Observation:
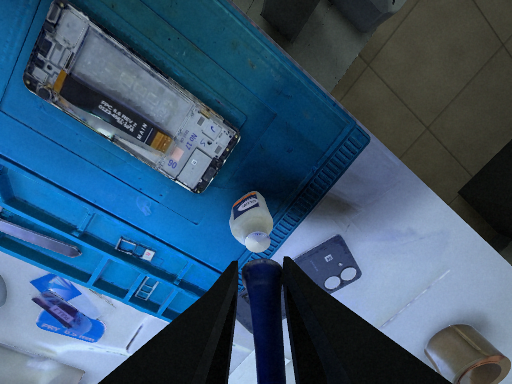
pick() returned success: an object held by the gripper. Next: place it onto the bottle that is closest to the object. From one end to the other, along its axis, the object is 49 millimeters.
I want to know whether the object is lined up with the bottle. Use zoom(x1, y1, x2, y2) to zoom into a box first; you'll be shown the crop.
zoom(150, 184, 350, 384)
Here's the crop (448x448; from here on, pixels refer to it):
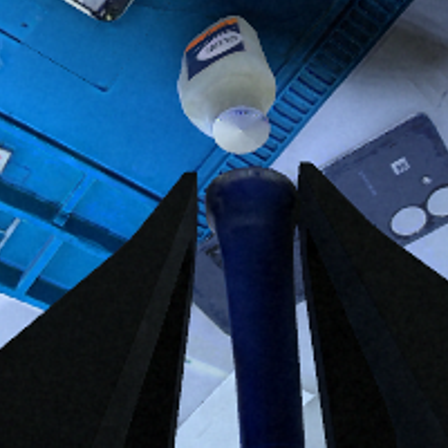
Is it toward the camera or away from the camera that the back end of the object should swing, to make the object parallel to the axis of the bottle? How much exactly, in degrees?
toward, 10.4 deg
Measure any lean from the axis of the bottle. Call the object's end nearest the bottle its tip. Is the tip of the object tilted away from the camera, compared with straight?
No
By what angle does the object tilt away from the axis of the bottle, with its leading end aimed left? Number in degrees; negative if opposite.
-3.2
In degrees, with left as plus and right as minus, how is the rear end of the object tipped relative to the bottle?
+3.2°
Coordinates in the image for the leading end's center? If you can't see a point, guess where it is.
x=251, y=196
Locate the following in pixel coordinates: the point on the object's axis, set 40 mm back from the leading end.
x=270, y=397
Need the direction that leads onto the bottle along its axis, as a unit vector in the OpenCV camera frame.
[-0.08, -0.30, 0.95]
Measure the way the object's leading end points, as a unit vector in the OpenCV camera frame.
[-0.05, -0.48, 0.88]
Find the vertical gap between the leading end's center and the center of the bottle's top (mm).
28.9 mm
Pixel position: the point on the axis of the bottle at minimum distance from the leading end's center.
x=251, y=195
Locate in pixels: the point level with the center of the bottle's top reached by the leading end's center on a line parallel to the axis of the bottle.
x=240, y=131
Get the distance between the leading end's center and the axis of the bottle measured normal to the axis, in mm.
0.3 mm
